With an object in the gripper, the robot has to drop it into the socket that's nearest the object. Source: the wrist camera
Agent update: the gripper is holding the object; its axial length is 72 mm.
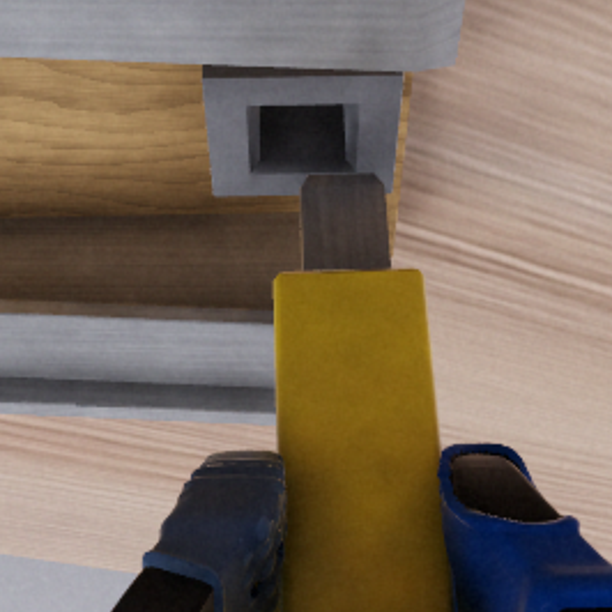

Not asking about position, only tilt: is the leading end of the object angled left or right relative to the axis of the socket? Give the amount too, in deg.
Left, 1°
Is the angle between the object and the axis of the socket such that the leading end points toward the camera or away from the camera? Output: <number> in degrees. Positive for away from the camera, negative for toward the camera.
-1
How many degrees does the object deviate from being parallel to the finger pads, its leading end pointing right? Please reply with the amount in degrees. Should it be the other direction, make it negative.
-1
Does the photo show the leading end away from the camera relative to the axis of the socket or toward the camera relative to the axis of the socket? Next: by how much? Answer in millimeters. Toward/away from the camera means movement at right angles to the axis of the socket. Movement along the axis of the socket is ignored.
Away, 3.4 mm
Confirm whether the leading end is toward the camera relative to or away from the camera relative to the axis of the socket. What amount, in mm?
Away, 3.4 mm
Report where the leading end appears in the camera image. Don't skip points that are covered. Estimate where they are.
[340, 192]
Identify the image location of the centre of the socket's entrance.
[303, 140]
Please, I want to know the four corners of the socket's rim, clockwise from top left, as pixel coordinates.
[250, 108], [356, 106], [352, 170], [253, 172]
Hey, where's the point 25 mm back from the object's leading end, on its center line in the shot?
[349, 343]
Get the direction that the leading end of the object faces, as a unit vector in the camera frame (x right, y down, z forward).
[-0.04, -0.84, 0.54]
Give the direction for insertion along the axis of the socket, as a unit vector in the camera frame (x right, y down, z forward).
[-0.03, -0.83, 0.56]
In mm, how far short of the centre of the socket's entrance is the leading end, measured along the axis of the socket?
7.2 mm
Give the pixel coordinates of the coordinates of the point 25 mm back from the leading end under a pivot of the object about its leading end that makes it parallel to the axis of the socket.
[347, 342]
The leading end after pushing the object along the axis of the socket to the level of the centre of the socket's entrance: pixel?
[338, 153]
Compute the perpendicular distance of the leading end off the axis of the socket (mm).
6.2 mm
